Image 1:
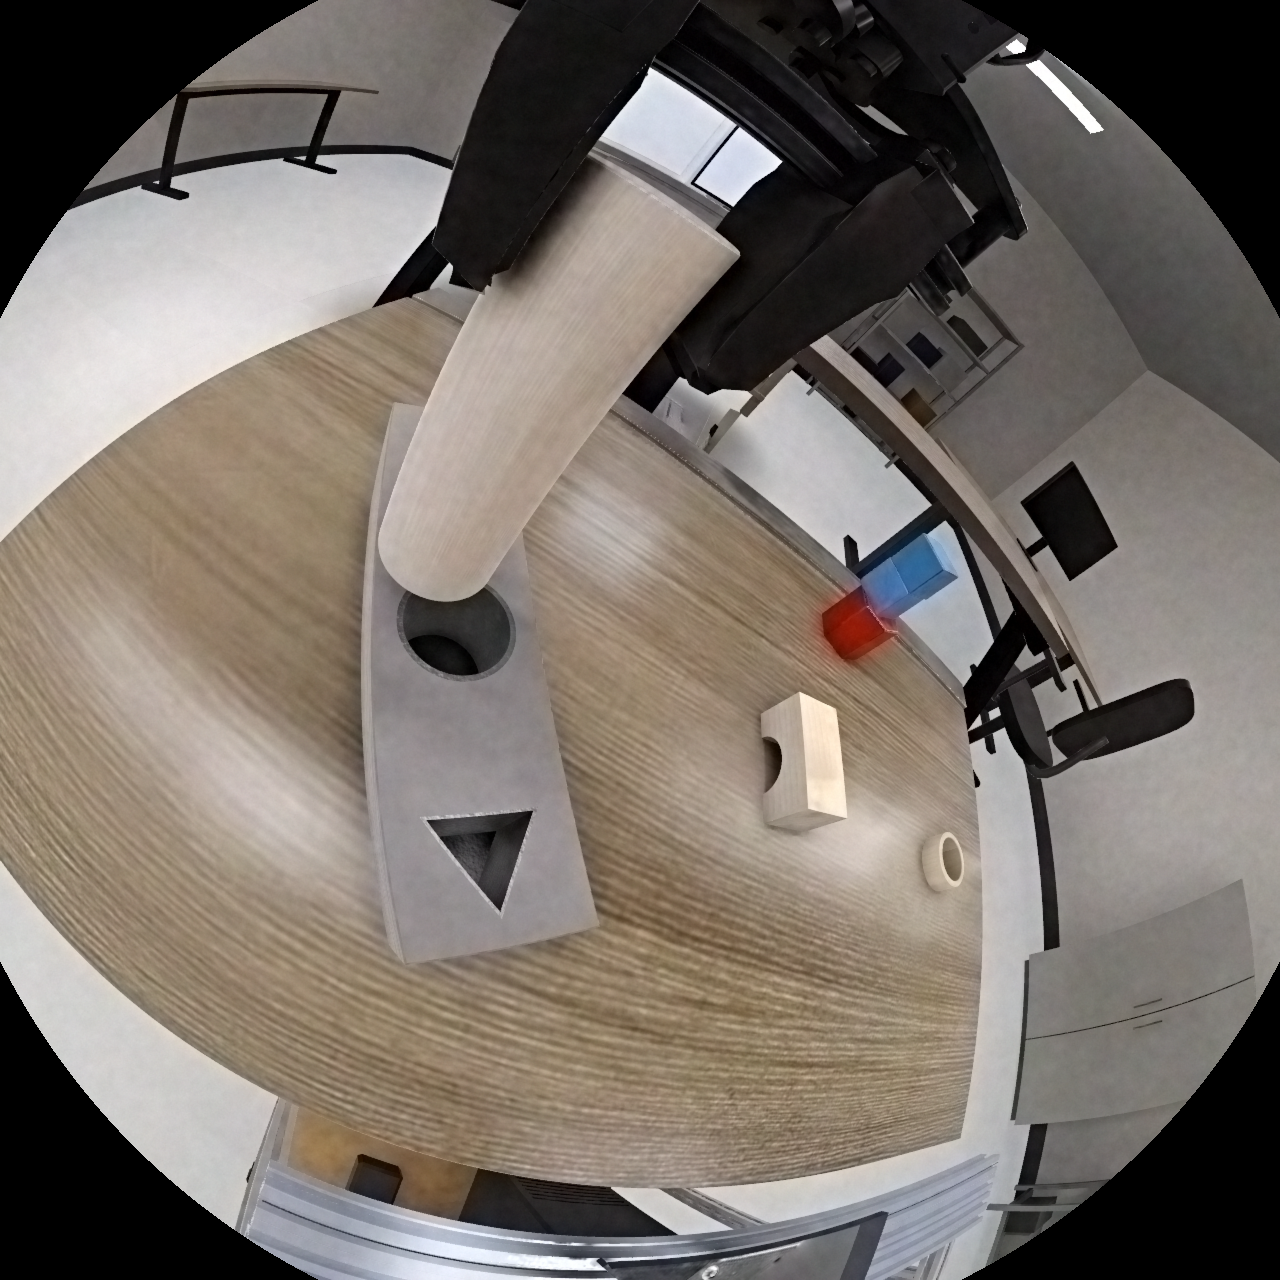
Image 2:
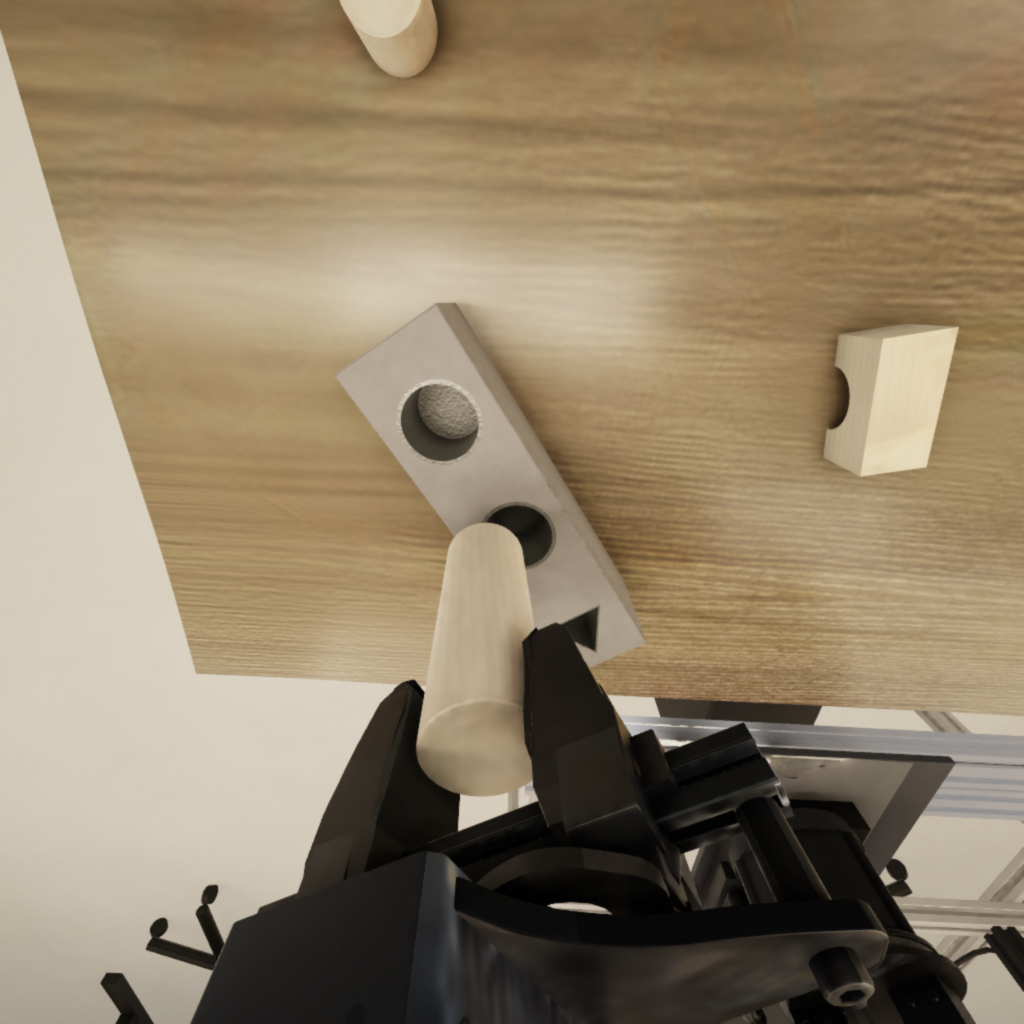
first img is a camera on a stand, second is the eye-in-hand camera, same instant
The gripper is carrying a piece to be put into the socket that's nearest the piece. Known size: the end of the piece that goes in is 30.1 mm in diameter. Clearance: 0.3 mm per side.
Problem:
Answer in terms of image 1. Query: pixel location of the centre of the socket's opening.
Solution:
[457, 623]
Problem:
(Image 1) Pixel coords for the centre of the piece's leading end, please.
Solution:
[436, 550]
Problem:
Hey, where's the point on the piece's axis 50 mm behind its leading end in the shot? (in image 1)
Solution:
[526, 384]
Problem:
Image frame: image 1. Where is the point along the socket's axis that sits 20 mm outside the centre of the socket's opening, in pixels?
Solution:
[477, 580]
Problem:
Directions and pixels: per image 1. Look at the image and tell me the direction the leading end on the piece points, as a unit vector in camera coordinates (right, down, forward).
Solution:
[-0.58, 0.46, 0.67]
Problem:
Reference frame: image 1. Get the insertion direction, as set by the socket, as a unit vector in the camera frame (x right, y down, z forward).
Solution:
[-0.52, 0.48, 0.71]
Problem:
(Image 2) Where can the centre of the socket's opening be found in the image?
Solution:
[517, 537]
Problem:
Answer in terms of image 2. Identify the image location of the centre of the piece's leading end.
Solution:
[485, 555]
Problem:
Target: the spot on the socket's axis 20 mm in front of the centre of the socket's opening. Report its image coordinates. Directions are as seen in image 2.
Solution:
[517, 560]
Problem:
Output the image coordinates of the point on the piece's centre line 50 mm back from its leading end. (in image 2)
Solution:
[486, 636]
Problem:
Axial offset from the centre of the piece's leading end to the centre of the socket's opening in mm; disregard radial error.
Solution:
19.6 mm
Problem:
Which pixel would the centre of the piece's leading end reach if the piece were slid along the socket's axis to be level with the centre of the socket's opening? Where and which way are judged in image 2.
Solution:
[488, 533]
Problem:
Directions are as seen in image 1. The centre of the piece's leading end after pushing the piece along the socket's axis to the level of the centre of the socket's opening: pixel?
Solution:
[421, 595]
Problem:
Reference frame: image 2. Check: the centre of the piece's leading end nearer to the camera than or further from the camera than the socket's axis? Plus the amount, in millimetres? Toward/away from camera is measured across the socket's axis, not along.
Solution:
Nearer, 1.0 mm
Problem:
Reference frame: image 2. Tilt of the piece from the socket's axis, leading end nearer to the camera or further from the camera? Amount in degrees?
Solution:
Further, 2°
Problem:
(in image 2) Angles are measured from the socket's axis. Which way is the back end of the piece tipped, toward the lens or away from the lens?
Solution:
Toward the lens
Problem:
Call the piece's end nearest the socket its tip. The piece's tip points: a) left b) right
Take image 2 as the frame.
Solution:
a
